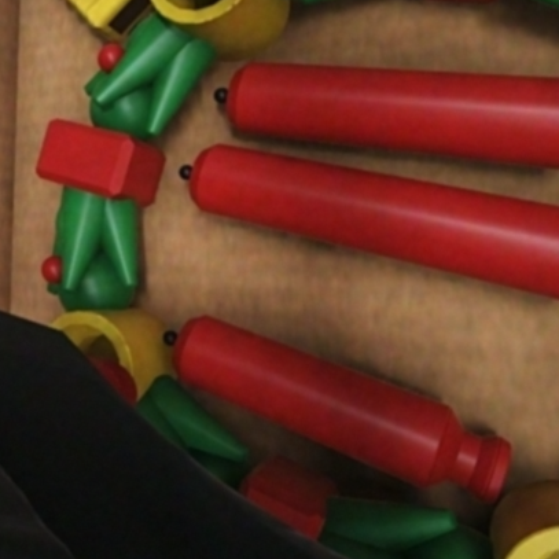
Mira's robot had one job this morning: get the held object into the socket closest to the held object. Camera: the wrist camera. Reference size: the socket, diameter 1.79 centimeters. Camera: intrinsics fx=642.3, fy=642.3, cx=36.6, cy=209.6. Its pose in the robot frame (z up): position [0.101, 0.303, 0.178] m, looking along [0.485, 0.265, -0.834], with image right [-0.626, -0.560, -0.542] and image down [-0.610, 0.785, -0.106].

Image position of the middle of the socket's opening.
(80, 367)
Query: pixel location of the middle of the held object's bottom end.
(111, 391)
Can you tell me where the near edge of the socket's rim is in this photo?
(118, 357)
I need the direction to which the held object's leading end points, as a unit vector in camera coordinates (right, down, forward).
[0.58, 0.07, 0.81]
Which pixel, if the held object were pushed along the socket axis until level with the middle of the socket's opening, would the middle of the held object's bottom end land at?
(131, 385)
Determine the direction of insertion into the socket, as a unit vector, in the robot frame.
[0.00, 0.00, -1.00]
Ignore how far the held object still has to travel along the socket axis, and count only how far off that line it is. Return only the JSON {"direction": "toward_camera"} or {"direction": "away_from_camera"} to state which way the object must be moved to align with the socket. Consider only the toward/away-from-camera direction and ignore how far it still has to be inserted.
{"direction": "away_from_camera"}
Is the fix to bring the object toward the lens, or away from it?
Away from the lens, 11 mm.
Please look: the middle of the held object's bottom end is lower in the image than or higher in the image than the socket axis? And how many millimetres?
6 mm lower
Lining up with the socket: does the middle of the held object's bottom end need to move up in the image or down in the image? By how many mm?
6 mm up
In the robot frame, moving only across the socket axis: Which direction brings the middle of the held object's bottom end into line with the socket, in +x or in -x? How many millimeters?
11 mm +x
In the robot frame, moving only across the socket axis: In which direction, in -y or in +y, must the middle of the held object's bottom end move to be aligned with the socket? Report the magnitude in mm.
6 mm +y
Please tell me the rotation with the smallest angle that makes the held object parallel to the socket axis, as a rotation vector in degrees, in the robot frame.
[3, 0, 0]
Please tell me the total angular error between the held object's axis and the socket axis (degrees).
3
